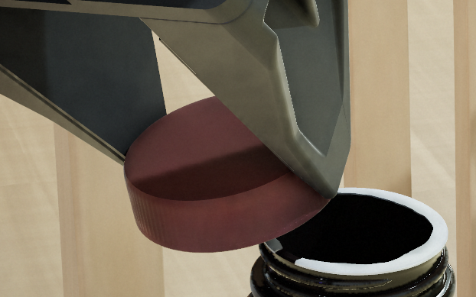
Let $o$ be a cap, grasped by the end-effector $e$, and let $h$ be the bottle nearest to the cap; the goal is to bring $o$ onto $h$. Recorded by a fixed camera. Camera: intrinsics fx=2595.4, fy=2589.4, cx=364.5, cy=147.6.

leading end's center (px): x=237, y=193
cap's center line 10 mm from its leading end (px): x=225, y=149
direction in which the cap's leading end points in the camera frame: [0.20, 0.84, 0.50]
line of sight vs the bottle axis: 63.0°
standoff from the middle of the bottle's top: 5 mm
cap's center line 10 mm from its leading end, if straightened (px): x=237, y=146
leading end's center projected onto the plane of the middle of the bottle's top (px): x=237, y=217
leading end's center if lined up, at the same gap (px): x=354, y=203
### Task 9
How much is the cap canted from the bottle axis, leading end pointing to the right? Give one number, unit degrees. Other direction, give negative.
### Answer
13.1
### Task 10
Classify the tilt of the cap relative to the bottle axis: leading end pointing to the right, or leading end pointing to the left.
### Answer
right
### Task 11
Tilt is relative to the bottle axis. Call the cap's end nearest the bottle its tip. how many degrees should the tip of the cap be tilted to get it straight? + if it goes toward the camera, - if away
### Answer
+5.4°
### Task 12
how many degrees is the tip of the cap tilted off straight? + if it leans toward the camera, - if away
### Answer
-5.4°
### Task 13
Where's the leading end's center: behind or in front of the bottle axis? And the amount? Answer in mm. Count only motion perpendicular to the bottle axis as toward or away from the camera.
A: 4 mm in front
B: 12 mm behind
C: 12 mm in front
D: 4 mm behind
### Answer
D
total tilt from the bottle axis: 14.1°
